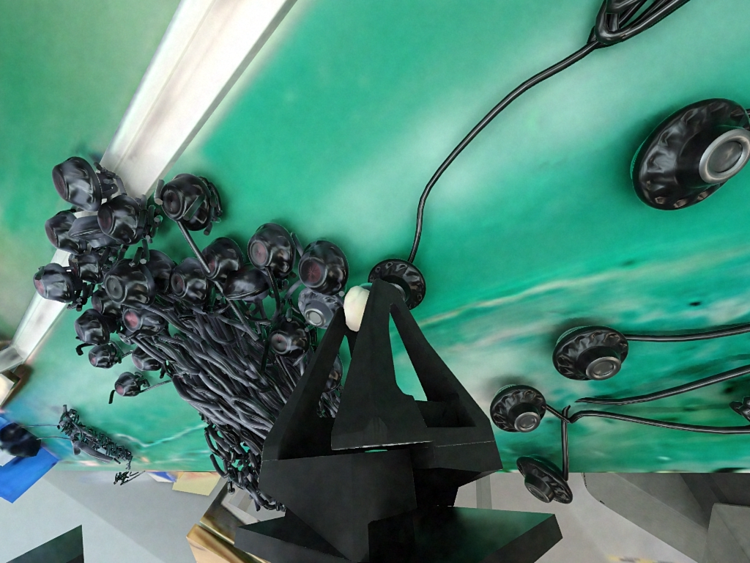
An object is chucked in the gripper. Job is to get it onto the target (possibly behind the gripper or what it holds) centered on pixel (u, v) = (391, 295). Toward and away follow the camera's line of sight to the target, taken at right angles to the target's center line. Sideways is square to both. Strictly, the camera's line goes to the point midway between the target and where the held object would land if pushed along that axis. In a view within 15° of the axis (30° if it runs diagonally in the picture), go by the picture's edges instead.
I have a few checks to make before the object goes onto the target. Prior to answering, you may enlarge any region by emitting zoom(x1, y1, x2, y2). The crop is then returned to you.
zoom(330, 240, 430, 340)
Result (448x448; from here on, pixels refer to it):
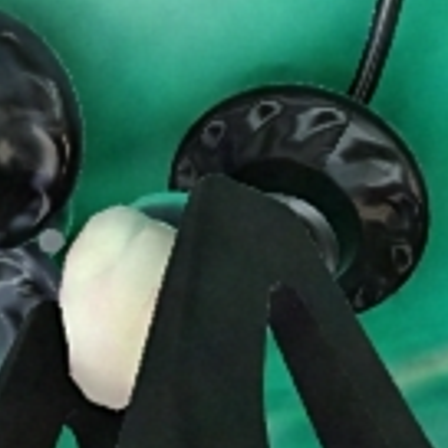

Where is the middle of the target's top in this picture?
(276, 249)

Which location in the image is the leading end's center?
(190, 277)

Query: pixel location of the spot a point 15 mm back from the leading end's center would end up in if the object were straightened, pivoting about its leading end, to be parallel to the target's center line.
(152, 344)

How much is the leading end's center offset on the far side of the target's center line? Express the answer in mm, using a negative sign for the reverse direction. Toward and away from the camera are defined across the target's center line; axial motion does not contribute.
-1.7

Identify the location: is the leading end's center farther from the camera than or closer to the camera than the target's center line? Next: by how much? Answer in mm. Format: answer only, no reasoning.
Closer, 1.7 mm

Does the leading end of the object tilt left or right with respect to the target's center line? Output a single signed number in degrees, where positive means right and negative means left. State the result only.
9

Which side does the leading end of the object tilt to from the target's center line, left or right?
Right

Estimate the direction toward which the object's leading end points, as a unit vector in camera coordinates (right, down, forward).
[0.44, -0.41, 0.80]

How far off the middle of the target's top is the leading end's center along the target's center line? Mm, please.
17.3 mm

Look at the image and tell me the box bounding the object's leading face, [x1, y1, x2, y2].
[108, 191, 279, 359]

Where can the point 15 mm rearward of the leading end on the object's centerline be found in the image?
(134, 336)
